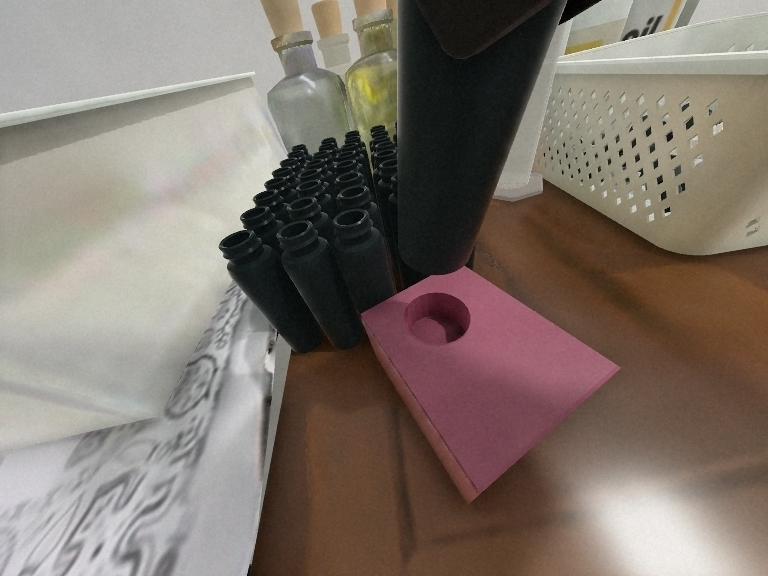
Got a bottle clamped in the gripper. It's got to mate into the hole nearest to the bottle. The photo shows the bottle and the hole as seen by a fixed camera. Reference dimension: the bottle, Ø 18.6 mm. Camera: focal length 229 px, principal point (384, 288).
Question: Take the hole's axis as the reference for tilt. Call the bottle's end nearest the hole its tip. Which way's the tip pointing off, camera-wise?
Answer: Away from the camera.
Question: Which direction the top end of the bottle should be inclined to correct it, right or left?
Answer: It should be inclined to the left.
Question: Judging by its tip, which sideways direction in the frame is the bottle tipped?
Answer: Left
